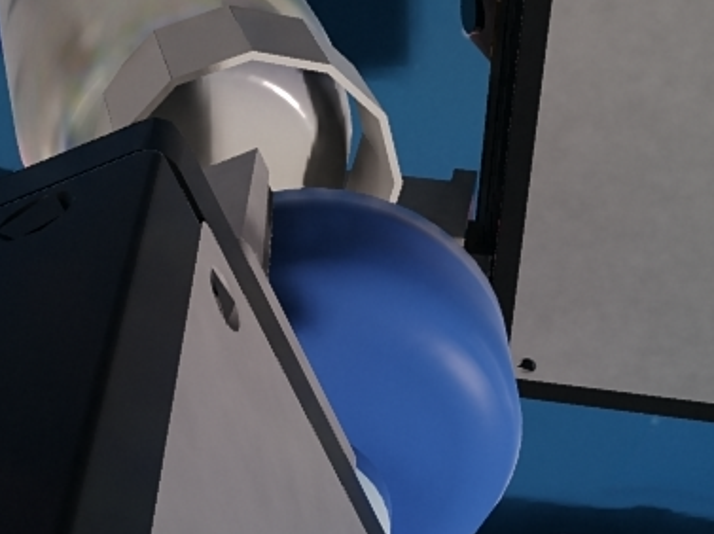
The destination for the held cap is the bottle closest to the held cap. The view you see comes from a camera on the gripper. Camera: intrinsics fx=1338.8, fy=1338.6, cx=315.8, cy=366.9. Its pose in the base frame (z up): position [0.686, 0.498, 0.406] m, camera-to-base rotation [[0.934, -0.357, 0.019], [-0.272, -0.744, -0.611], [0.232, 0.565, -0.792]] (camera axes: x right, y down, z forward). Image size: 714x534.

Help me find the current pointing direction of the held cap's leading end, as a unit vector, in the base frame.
[0.25, -0.09, -0.96]
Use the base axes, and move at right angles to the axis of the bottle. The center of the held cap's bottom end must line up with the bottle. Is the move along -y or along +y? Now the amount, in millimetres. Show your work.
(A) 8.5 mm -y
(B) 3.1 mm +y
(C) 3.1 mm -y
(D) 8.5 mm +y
Move right ≈ 0.9 mm, along [1.00, 0.04, 0.00]
Move to the far side ≈ -8.5 mm, along [0.04, -1.00, 0.00]
y: 0.9 × 0.04 + -8.5 × -1.0 = 8.5 mm
Answer: D
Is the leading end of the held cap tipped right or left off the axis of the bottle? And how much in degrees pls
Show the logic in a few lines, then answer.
Leading end at [315, 357]
10 mm back along its center line: [313, 395]
If it were straight, that would be at [331, 394]
The difference has a component of 16.2 px left
At about 6.58 px/mm, that's 16.2 / 6.58 = 2.5 mm
Its rear end leans asin(2.5 / 10) = 14° that way, so its leading end points right
Answer: 14° right
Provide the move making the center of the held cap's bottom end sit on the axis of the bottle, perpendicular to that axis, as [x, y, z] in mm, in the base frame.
[0.5, 8.5, 0.0]
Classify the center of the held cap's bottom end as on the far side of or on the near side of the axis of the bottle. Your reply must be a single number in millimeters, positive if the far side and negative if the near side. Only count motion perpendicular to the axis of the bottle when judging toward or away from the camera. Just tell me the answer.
8.5
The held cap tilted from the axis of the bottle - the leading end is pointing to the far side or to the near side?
far side
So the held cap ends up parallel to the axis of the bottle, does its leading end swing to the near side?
yes
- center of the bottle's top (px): [254, 198]
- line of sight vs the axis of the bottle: 30°
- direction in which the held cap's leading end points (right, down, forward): [0.03, -0.57, 0.82]
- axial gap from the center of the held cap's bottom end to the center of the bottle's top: 38.8 mm
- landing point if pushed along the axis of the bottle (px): [266, 237]
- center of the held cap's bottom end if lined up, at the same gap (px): [304, 315]
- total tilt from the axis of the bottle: 15°
